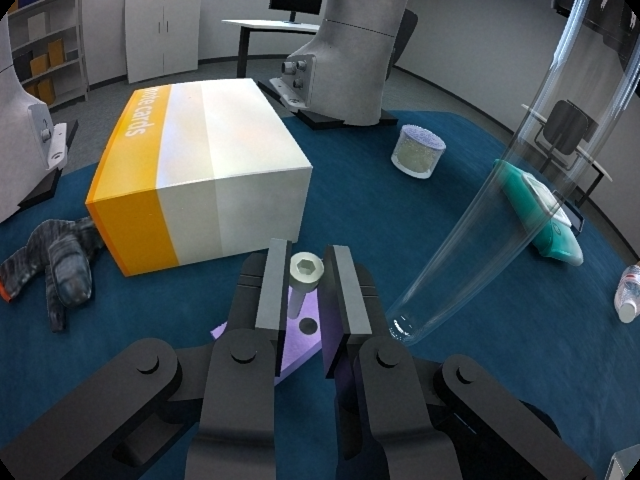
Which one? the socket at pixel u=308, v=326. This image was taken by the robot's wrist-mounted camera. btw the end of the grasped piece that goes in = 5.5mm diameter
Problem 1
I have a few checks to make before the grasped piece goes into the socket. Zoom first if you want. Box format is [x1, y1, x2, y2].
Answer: [250, 270, 350, 370]
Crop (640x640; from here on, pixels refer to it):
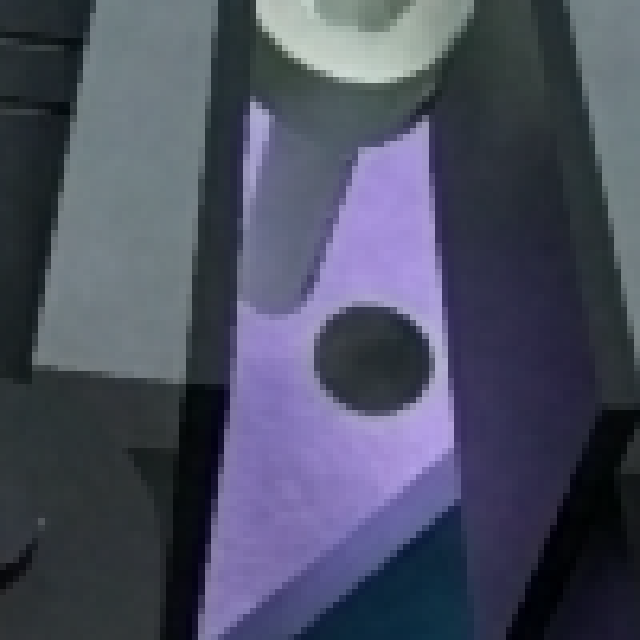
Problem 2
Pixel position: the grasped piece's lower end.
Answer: (273, 282)
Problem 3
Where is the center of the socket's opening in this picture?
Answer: (373, 358)
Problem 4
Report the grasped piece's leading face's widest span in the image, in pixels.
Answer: 78 px
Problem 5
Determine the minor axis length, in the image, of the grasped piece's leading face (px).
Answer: 71 px
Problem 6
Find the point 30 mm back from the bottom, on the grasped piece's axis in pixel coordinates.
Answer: (328, 88)
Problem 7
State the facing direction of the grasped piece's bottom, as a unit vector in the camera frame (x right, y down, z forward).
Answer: [-0.19, 0.60, 0.78]
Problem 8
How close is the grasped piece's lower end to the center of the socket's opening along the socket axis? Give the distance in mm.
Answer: 14 mm
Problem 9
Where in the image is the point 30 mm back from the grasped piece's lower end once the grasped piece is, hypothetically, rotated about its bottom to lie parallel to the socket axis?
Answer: (331, 56)
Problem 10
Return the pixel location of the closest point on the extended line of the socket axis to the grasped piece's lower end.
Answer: (404, 284)
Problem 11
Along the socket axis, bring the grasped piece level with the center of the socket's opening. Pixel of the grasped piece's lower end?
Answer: (254, 357)
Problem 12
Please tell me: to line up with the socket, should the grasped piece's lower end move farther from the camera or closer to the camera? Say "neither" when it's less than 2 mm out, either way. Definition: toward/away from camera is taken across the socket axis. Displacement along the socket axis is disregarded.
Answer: Farther
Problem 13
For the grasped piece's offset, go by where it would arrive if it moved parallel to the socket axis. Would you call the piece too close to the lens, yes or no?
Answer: Yes
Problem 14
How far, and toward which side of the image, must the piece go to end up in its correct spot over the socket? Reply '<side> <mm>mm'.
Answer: right 9mm
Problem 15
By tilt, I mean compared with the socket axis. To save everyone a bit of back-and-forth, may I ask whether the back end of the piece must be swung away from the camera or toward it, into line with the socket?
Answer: Away
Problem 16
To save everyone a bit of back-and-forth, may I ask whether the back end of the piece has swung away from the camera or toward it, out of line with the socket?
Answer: Toward
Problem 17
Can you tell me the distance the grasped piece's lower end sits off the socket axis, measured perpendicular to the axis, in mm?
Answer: 9 mm
